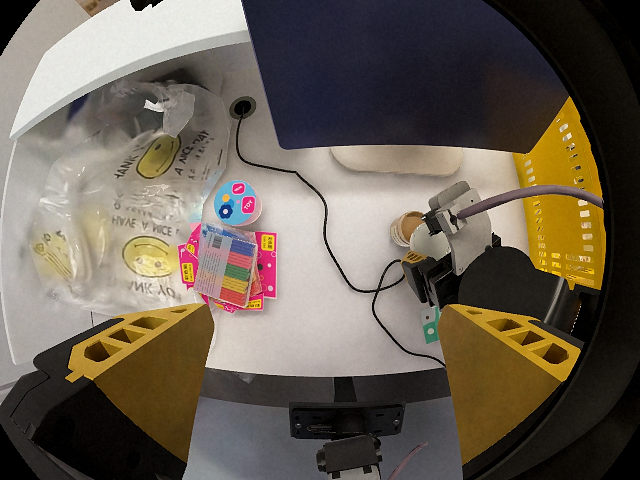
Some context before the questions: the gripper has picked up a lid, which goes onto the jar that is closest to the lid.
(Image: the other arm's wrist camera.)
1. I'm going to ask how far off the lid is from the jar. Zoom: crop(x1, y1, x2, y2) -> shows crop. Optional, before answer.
crop(380, 180, 500, 300)
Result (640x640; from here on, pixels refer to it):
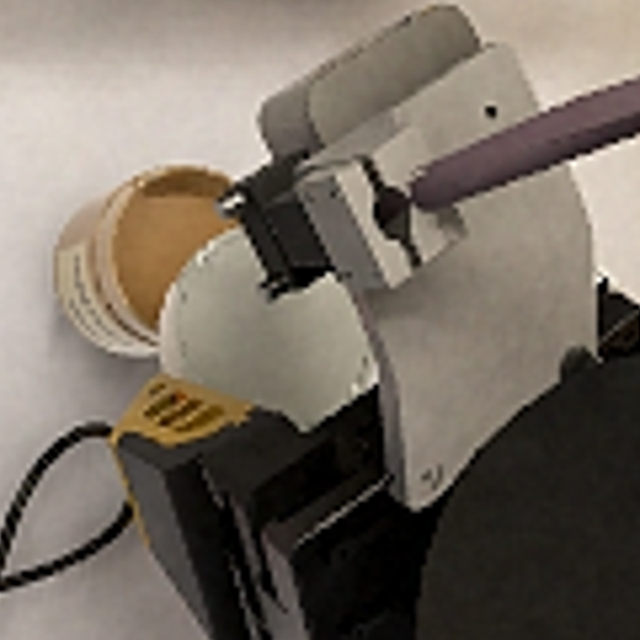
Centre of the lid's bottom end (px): (260, 344)
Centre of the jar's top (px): (192, 254)
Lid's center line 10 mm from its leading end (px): (271, 333)
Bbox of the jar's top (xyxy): [107, 163, 273, 345]
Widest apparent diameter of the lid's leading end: 213 px
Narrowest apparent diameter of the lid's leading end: 196 px
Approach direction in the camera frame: [0.02, 0.05, 1.00]
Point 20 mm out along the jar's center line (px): (219, 246)
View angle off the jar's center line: 21°
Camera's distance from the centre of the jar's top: 37.1 cm
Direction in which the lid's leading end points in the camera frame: [0.14, 0.27, 0.95]
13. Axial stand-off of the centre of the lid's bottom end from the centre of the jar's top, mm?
Can't tell exactly from this far: about 1 to 39 mm. A closer look would help.
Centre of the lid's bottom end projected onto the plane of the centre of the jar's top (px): (226, 347)
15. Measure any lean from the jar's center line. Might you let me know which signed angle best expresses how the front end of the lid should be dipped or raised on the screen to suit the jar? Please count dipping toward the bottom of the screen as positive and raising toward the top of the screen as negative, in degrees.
-14°
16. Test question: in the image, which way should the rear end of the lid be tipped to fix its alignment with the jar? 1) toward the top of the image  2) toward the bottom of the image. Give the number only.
2
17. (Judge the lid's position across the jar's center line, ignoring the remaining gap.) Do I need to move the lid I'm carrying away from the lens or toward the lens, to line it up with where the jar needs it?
I need to move it toward the lens.
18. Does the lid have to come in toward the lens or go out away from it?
in
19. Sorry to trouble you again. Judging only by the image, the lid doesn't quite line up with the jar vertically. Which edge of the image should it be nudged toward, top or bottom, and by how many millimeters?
Top, 26 mm
